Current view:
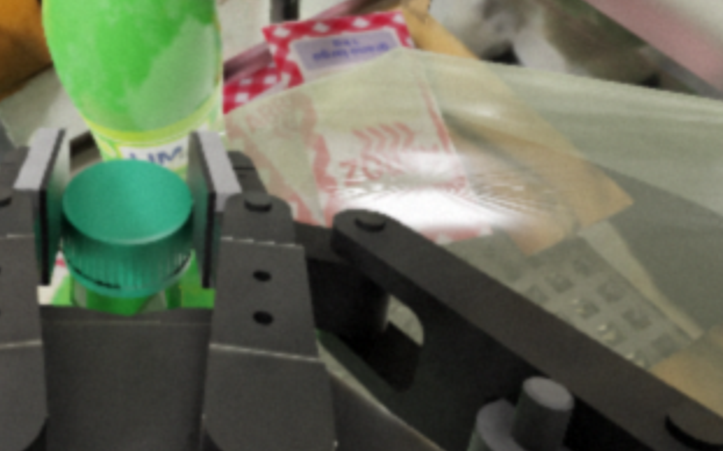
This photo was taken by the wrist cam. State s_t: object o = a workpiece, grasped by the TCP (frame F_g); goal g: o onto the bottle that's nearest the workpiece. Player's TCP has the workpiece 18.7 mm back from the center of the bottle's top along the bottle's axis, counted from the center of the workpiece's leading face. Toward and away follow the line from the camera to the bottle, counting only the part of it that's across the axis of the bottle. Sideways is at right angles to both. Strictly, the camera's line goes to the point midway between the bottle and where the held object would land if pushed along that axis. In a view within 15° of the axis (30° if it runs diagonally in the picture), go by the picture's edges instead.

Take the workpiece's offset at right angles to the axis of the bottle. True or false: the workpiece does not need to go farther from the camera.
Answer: False
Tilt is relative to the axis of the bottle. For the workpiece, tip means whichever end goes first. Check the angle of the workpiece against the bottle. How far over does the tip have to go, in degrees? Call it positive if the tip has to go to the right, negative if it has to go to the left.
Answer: +18°
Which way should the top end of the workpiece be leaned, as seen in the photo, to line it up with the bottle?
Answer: Left
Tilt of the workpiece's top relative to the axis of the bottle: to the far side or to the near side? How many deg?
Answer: far side, 13°
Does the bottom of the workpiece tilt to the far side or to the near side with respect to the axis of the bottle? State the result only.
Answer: near side
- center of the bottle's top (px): x=113, y=278
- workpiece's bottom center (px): x=127, y=247
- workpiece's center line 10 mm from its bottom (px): x=127, y=216
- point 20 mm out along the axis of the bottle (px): x=95, y=246
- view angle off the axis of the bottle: 26°
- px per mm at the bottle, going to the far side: 3.4
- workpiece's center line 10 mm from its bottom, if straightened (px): x=118, y=228
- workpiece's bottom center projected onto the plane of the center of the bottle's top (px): x=140, y=277
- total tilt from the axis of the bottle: 23°
